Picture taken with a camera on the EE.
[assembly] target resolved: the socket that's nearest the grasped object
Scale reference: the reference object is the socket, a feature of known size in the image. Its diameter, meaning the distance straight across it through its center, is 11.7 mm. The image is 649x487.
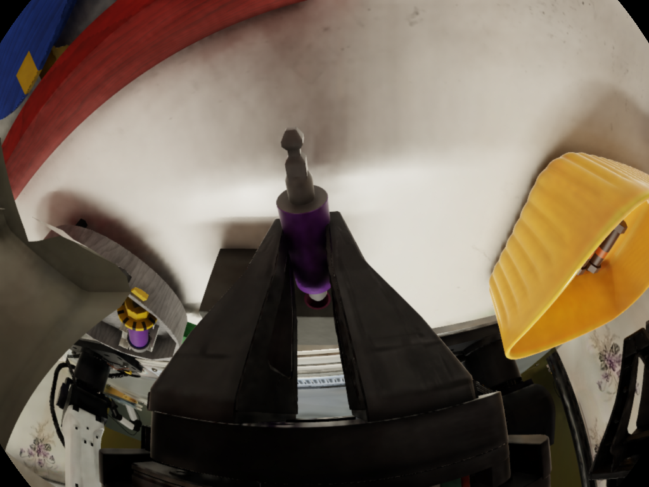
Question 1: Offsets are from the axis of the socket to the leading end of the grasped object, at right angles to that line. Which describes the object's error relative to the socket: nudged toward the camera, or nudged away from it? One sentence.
It's nudged toward the camera.

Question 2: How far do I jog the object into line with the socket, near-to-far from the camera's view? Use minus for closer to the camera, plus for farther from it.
+2.7 mm

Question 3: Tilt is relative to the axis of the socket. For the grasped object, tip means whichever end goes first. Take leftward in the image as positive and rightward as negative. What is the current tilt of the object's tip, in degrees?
-6.5°
